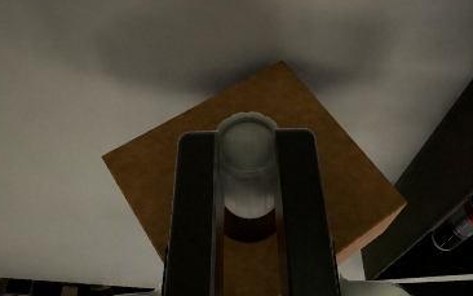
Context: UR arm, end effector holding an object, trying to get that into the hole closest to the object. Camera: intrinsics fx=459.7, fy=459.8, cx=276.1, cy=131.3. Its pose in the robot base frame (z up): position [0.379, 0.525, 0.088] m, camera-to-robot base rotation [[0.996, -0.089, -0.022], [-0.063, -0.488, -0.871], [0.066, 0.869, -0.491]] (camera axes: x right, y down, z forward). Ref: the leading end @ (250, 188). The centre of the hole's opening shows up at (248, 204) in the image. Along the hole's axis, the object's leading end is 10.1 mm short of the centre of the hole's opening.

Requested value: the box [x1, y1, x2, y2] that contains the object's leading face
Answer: [220, 160, 280, 219]
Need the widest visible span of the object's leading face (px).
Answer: 61 px
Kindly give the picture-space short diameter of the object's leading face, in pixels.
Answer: 58 px
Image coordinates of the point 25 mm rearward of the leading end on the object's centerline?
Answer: (248, 149)
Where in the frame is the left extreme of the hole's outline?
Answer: (210, 205)
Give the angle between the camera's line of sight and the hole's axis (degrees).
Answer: 21°
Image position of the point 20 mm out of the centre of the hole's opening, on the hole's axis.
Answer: (248, 171)
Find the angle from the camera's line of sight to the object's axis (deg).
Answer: 17°
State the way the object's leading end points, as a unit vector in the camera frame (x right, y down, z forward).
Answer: [-0.04, 0.40, 0.91]
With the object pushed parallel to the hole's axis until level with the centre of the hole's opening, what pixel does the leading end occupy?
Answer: (250, 204)
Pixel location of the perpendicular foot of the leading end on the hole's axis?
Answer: (248, 189)
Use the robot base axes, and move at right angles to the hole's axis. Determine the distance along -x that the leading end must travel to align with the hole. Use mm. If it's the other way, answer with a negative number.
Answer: 0
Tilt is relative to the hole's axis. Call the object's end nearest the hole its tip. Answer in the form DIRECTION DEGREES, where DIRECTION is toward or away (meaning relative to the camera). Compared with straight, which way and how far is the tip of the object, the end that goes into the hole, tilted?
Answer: away 6
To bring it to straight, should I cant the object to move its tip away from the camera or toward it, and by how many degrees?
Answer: Tip toward the camera, 6°
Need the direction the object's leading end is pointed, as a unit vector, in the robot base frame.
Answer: [-0.09, -0.99, -0.10]
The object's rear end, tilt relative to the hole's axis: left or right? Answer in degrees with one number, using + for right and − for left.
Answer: -1
